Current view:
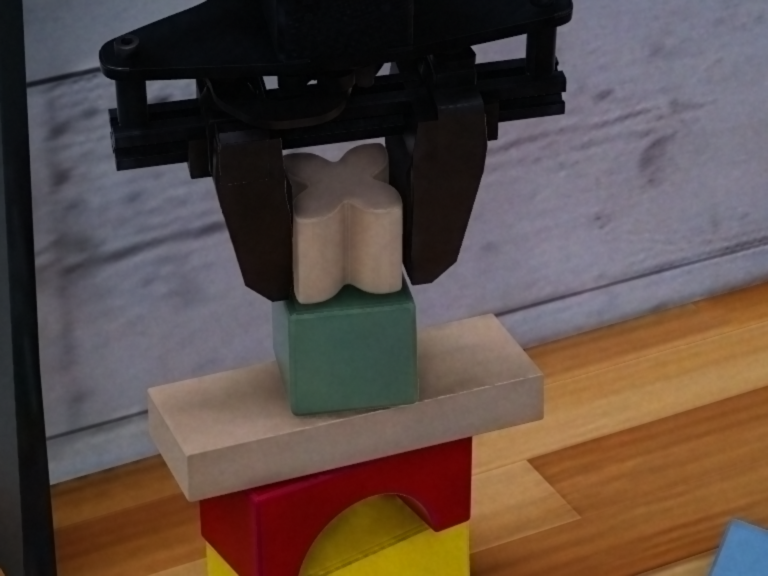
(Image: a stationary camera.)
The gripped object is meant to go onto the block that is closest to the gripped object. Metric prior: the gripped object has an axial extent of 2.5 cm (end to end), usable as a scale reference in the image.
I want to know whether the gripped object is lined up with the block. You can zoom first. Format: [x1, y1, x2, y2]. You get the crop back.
[190, 120, 450, 380]
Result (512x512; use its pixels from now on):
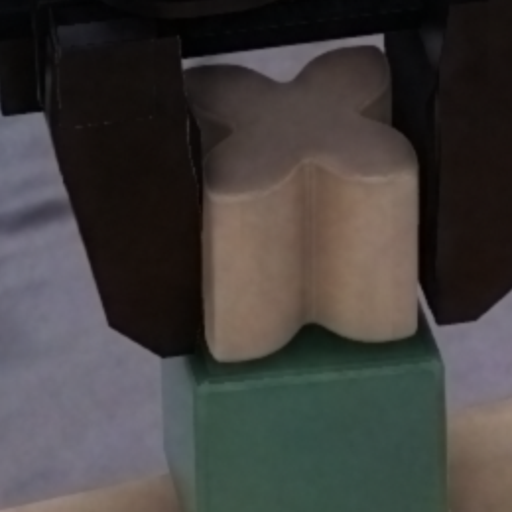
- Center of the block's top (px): (297, 305)
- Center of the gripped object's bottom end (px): (298, 287)
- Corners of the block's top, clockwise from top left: (155, 256), (395, 230), (443, 355), (194, 383)
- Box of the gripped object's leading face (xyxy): [178, 208, 422, 369]
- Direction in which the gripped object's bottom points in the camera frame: [0.00, 0.76, 0.65]
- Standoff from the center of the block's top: 0.24 cm
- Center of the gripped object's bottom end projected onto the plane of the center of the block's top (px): (299, 304)
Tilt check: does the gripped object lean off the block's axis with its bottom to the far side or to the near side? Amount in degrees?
Far side, 10 degrees
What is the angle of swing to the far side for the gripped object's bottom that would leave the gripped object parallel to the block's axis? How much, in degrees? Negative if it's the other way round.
-10
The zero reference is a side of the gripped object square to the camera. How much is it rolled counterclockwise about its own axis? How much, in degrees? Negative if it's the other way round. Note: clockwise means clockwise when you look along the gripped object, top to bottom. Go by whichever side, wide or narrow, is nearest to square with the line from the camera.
+9
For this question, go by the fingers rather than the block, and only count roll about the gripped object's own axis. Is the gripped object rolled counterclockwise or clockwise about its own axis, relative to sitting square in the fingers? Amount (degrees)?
Clockwise, 1 degree
